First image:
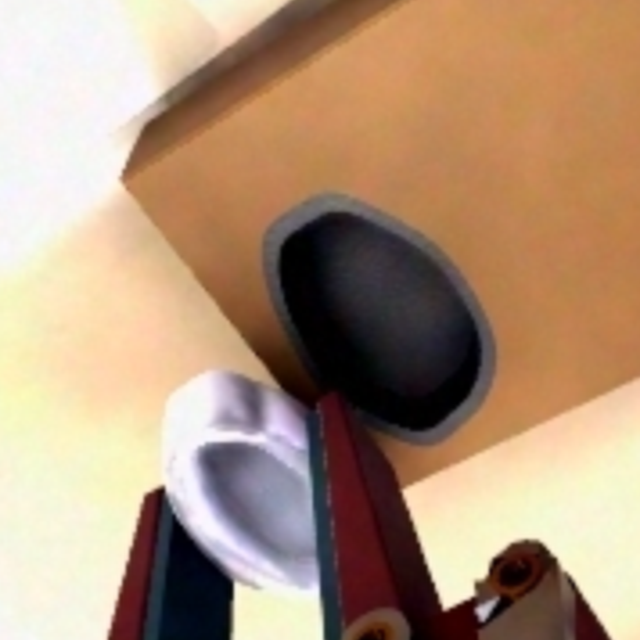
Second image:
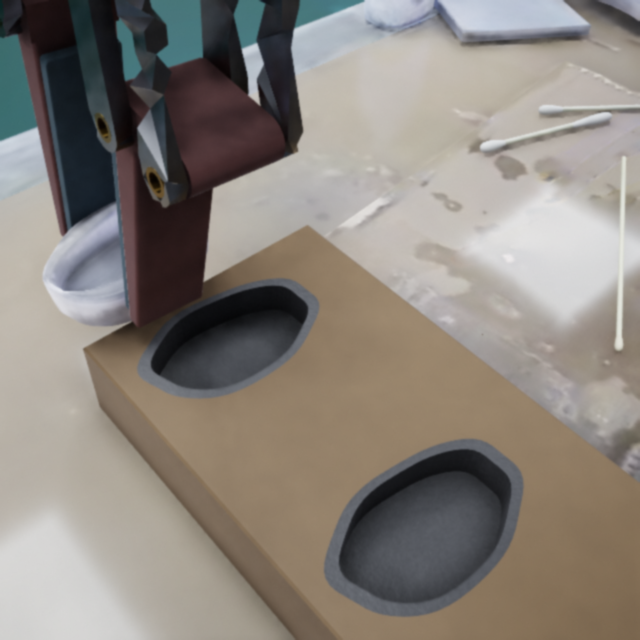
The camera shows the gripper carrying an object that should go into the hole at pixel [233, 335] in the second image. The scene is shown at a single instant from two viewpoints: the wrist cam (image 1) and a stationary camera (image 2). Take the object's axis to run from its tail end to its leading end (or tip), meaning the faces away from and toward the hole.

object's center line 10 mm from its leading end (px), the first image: (268, 497)
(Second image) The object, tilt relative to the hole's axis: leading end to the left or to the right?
right
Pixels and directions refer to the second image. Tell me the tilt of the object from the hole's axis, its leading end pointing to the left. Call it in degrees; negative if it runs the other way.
-3
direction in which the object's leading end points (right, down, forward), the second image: [-0.02, 0.55, 0.84]
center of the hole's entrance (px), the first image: (382, 325)
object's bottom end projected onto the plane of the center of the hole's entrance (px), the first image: (265, 441)
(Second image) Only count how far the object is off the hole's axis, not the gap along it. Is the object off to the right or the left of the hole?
It's off to the left.
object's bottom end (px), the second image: (136, 274)
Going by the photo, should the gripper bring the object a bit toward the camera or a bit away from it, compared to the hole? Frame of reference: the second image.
A bit toward the camera, 23 mm.
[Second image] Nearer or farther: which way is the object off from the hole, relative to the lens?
Farther
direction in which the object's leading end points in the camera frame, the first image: [-0.09, -0.50, 0.86]
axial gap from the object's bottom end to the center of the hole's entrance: 6 mm
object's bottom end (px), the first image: (263, 460)
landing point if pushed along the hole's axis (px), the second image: (138, 288)
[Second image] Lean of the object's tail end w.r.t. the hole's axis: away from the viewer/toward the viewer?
toward
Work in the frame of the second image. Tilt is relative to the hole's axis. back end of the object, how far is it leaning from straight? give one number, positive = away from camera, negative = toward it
-8°
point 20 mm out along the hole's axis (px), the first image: (387, 388)
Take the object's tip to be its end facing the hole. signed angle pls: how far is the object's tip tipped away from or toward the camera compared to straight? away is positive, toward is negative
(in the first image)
-3°
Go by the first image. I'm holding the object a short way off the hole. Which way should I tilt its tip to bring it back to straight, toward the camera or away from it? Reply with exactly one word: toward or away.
away
